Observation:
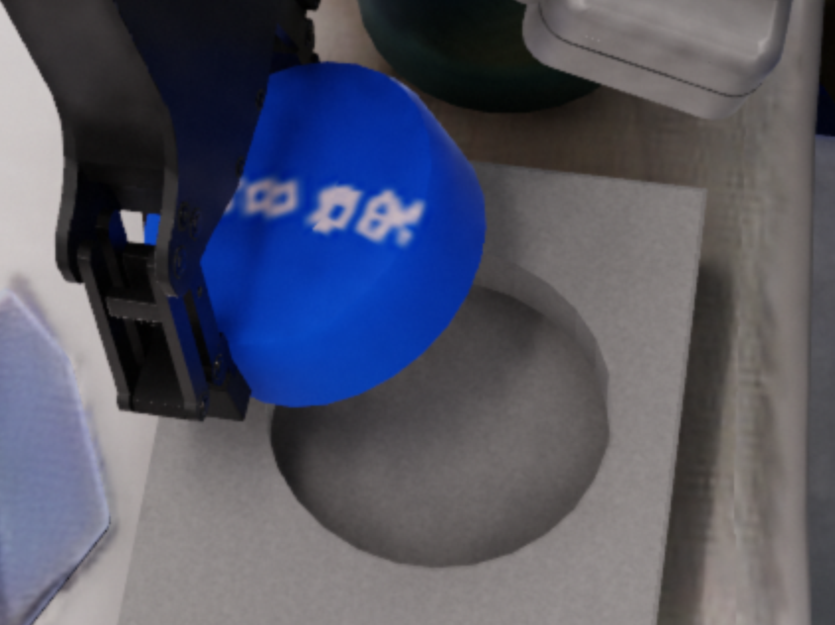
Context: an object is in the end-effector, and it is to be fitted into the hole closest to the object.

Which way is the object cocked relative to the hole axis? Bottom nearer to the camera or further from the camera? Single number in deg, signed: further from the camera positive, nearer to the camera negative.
-8

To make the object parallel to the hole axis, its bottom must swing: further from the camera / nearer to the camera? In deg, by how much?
8° further

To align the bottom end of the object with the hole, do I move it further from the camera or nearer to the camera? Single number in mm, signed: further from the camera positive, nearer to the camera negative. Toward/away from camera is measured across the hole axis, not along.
-27.3

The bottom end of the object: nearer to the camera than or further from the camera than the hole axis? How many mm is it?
27.3 mm further

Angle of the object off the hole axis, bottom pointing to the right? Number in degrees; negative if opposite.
24

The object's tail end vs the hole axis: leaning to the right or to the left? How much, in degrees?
24° left
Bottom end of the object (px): (337, 259)
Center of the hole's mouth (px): (438, 403)
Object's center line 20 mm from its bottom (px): (296, 215)
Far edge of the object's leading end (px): (337, 124)
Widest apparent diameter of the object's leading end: 327 px
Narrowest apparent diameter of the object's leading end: 245 px
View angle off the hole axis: 23°
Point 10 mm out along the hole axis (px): (437, 385)
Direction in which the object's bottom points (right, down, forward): [0.47, 0.51, 0.72]
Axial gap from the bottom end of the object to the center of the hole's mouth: 20.9 mm
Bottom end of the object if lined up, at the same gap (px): (436, 365)
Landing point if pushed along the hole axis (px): (341, 299)
